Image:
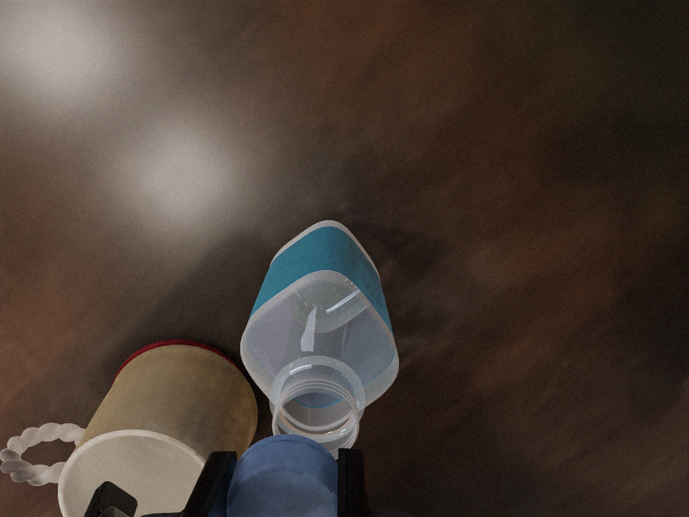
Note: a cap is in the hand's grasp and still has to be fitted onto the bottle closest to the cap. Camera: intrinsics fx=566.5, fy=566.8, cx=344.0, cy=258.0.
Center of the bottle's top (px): [315, 428]
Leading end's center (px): [287, 483]
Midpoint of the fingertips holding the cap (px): [287, 483]
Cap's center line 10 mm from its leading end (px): [284, 505]
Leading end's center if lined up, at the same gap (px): [313, 463]
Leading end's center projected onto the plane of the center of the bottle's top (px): [292, 446]
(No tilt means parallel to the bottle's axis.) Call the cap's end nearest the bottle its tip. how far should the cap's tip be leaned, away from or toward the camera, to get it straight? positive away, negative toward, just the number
-5.8°
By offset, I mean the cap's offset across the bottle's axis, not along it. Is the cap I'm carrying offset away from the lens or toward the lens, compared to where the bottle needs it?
It's offset away from the lens.
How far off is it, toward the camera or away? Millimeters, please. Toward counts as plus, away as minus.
-7.3 mm
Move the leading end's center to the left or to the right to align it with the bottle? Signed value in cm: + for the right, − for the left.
0.67
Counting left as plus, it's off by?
6.7 mm
